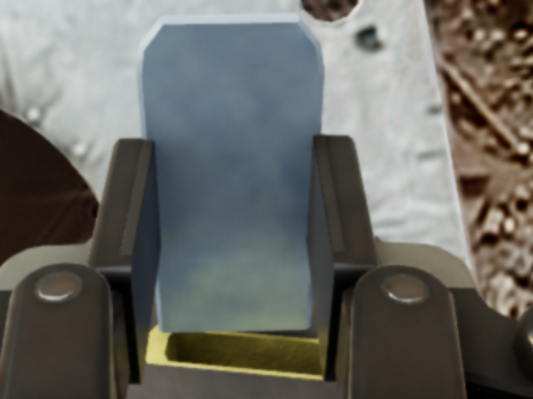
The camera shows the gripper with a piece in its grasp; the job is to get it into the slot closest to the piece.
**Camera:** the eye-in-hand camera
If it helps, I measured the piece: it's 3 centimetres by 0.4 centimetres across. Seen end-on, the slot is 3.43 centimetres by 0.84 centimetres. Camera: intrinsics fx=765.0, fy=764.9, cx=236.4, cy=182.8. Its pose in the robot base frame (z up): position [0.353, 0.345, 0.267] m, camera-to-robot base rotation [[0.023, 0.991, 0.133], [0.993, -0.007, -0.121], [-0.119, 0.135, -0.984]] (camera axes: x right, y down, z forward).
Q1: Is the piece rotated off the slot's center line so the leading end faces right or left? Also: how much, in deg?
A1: Right, 2°
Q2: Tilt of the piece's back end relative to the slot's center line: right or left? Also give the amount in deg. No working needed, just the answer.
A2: Left, 2°
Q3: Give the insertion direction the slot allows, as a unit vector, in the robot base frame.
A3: [0.89, -0.09, -0.45]
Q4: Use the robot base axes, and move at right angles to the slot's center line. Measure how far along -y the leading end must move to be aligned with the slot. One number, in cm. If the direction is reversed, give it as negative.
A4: -0.41
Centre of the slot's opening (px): (252, 352)
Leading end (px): (234, 324)
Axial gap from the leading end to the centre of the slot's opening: 0.34 cm
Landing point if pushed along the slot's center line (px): (234, 336)
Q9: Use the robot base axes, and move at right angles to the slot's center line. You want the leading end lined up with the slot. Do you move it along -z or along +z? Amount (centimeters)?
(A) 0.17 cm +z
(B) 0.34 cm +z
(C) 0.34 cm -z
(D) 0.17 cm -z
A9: B
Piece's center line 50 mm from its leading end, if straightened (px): (239, 102)
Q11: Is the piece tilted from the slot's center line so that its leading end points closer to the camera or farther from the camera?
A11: Closer
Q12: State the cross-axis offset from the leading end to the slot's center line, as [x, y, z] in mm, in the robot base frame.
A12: [2.1, 4.1, 3.4]
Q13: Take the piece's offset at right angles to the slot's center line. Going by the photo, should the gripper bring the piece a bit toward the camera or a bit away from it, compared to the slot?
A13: A bit toward the camera, 4.2 mm.
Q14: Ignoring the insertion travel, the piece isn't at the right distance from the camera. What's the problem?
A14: It's too far from the camera.
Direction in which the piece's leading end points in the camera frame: [0.01, 0.85, 0.53]
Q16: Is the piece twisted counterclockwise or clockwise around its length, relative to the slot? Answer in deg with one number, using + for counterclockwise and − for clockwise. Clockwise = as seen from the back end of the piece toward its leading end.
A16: 7
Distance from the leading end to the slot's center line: 0.57 cm
